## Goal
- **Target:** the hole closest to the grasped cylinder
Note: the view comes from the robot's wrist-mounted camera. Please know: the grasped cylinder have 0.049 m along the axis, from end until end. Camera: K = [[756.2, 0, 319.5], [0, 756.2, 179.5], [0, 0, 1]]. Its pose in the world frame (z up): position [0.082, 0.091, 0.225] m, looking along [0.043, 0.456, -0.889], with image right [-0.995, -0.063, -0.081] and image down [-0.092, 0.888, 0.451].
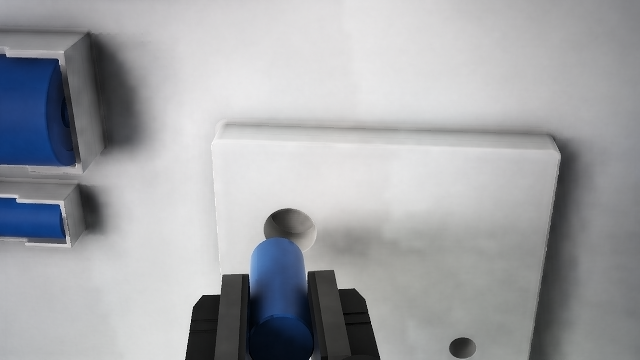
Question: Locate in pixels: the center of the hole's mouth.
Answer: [289, 231]
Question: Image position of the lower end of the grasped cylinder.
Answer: [277, 261]
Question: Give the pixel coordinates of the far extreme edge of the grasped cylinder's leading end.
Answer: [272, 285]
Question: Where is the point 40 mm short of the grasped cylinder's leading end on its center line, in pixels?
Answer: [280, 326]
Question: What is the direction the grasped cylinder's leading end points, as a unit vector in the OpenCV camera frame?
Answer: [-0.07, -0.30, 0.95]
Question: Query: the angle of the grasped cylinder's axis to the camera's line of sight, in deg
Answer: 24°
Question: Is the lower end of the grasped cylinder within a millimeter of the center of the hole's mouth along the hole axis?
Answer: No
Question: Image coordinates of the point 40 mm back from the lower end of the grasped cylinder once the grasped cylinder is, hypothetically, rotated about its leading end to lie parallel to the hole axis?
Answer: [256, 348]
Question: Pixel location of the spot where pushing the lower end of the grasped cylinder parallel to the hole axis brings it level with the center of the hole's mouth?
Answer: [284, 231]
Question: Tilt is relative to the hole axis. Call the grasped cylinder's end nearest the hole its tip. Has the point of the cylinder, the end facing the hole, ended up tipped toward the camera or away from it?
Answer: Away from it
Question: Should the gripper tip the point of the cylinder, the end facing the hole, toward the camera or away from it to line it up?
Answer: Toward the camera
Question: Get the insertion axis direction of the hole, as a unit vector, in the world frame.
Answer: [0.00, 0.00, -1.00]
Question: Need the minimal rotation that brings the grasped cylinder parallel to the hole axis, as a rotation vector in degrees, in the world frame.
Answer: [-10, 8, 0]
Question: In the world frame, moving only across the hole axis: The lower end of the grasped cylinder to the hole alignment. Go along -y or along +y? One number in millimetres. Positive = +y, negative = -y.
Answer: -0.2
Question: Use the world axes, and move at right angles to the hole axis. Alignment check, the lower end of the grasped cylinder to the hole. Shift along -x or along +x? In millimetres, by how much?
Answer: -x, 1.8 mm
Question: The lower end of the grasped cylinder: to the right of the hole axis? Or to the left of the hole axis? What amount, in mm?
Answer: Left, 1.8 mm
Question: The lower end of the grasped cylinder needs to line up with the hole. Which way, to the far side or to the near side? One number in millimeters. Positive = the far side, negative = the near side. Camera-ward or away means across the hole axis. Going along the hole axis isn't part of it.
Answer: -0.4
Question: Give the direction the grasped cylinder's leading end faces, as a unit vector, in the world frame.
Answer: [0.14, 0.17, -0.97]
